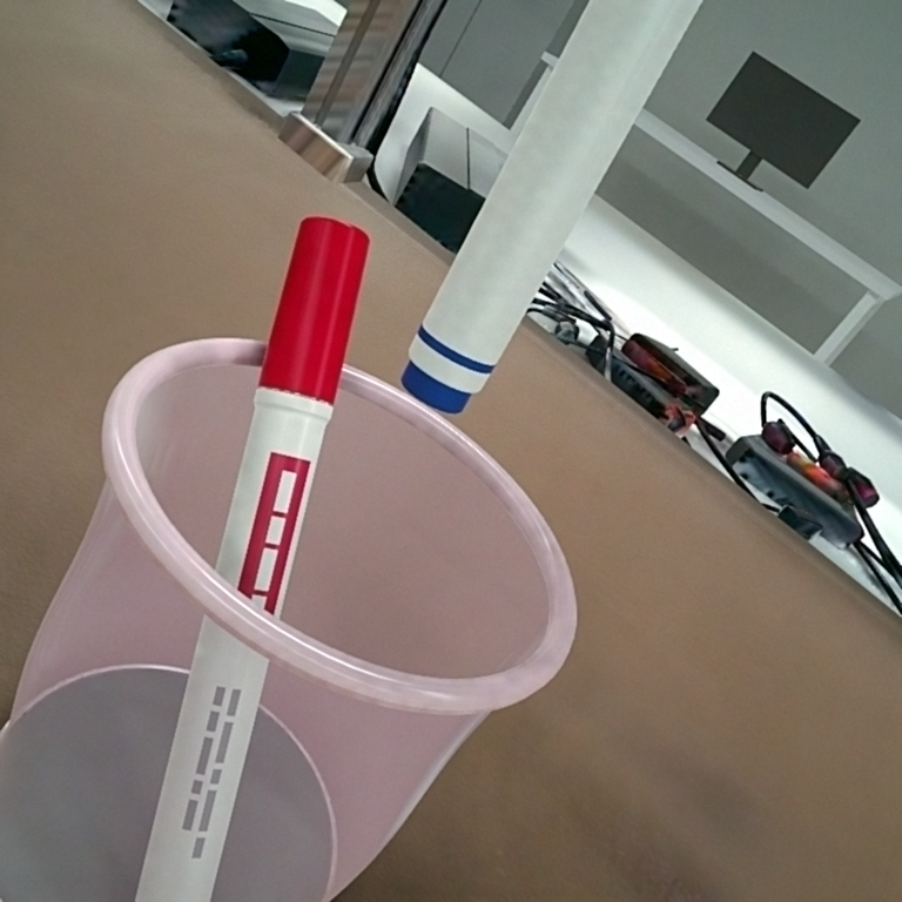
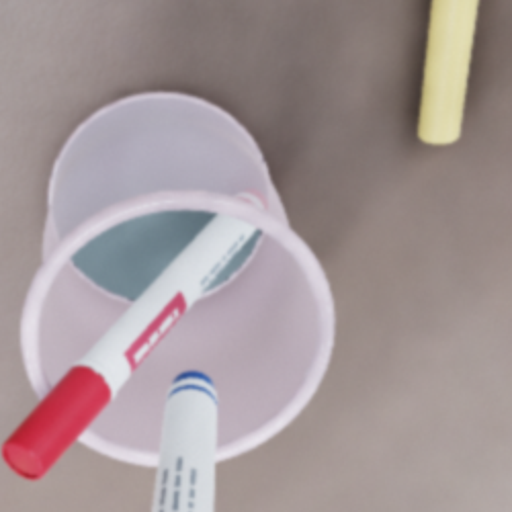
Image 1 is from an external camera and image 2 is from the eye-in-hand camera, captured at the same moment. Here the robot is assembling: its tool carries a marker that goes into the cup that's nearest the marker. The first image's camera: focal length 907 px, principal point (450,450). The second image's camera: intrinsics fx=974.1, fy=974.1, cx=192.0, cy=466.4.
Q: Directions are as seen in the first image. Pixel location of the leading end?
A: (430,396)
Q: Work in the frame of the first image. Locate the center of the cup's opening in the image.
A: (367,488)
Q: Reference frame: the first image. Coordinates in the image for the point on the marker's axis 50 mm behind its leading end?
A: (588,105)
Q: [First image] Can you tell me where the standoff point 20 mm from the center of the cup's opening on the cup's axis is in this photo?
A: (423,400)
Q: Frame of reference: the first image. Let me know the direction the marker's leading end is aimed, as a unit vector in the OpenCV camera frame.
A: [-0.47, 0.83, 0.31]
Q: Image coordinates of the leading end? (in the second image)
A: (193,388)
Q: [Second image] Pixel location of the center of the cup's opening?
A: (180,346)
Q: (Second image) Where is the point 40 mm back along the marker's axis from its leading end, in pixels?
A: (184,485)
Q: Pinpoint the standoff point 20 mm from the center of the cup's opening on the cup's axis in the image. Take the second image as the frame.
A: (187,385)
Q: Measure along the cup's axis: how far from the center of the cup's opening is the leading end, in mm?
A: 21.8 mm
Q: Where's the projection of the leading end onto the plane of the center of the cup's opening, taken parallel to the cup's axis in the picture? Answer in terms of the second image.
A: (185,345)
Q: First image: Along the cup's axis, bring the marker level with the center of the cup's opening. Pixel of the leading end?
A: (368,493)
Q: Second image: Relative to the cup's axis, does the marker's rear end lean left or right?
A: Left
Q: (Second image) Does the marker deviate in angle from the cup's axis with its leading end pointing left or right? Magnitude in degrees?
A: Right, 8°
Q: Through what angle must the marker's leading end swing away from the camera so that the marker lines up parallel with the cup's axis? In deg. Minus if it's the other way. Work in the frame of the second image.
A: 0
